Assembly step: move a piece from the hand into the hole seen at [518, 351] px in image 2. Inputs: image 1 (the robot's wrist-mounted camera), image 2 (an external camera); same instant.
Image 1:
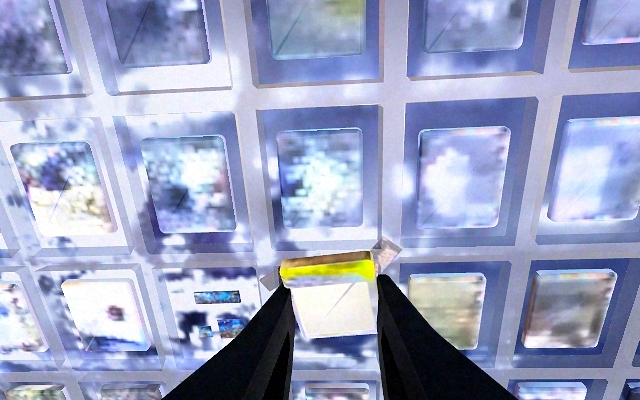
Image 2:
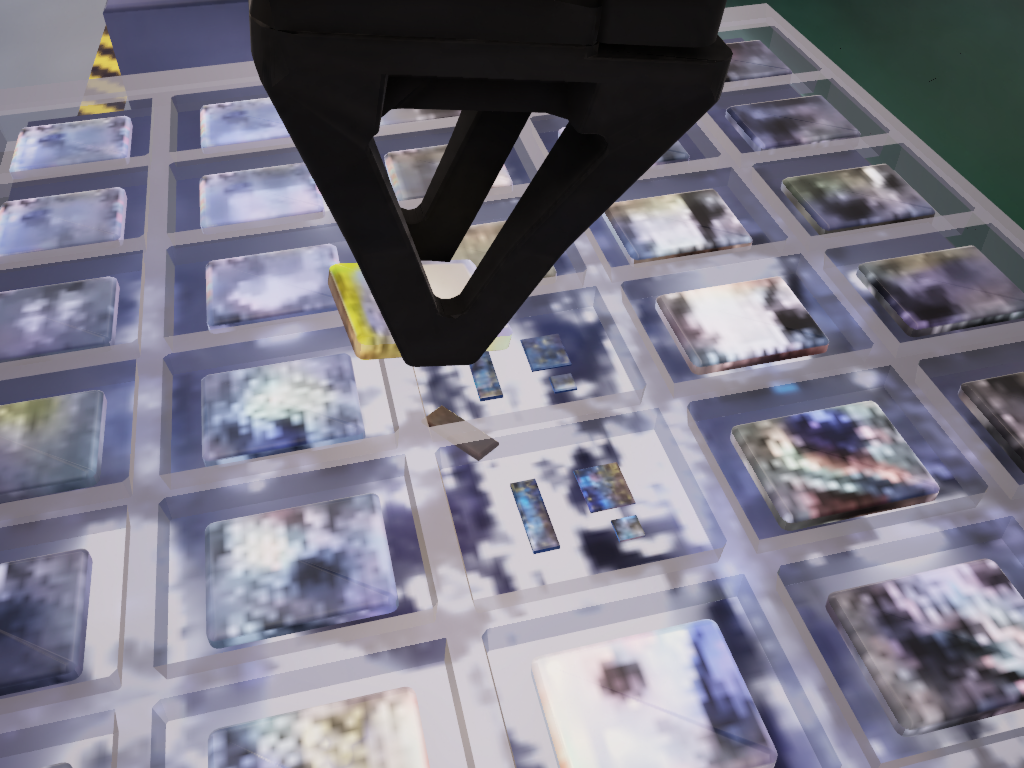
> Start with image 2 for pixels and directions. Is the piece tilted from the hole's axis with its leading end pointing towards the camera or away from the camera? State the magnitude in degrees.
towards, 1°
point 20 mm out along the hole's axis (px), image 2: (517, 276)
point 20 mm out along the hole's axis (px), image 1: (328, 364)
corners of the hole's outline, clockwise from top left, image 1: (272, 265), (381, 263), (380, 369), (284, 369)
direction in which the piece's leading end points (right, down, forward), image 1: [0.04, -0.57, 0.82]
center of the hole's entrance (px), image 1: (329, 320)
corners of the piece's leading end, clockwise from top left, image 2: (325, 282), (468, 276), (510, 352), (356, 363)
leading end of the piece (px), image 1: (334, 291)
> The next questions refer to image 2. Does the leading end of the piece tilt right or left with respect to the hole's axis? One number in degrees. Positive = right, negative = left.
-13
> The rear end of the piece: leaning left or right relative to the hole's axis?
right
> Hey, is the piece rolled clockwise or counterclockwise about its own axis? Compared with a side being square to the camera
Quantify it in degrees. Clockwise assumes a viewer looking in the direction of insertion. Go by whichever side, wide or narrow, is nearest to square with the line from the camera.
counterclockwise, 24°
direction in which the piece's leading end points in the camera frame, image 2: [-0.22, 0.75, 0.63]
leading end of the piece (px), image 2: (417, 316)
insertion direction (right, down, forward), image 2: [0.01, 0.74, 0.67]
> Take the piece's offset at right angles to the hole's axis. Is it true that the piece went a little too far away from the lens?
No
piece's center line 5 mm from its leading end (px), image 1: (334, 304)
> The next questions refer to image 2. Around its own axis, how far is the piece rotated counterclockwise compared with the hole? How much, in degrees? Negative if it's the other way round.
7
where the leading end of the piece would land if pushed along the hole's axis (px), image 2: (421, 359)
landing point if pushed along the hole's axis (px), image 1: (334, 270)
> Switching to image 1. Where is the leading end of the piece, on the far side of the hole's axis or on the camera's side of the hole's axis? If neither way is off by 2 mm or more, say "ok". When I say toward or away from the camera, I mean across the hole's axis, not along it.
camera's side
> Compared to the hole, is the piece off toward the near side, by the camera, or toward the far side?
Toward the near side, 21 mm.
